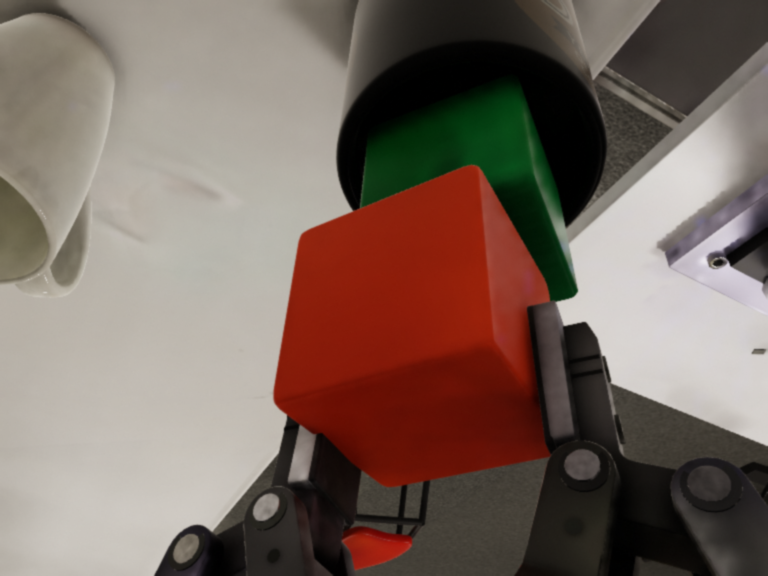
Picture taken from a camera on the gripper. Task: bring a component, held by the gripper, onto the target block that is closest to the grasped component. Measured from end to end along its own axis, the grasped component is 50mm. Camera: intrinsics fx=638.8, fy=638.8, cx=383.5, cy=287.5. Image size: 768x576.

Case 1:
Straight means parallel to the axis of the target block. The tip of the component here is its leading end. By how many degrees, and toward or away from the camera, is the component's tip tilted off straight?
2 degrees, toward the camera.
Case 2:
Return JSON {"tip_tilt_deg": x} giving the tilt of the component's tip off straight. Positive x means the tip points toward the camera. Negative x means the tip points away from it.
{"tip_tilt_deg": 2}
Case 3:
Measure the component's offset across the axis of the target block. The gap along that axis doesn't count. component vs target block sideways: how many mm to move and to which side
12 mm, right
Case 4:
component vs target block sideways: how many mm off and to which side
12 mm, left
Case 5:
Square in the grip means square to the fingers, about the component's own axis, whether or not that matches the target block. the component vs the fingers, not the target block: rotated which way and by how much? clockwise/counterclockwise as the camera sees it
counterclockwise, 7°
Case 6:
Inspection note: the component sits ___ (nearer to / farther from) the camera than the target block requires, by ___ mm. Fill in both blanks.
Nearer to, 11 mm
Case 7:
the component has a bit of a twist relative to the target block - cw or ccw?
ccw
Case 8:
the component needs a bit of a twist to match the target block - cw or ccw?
cw
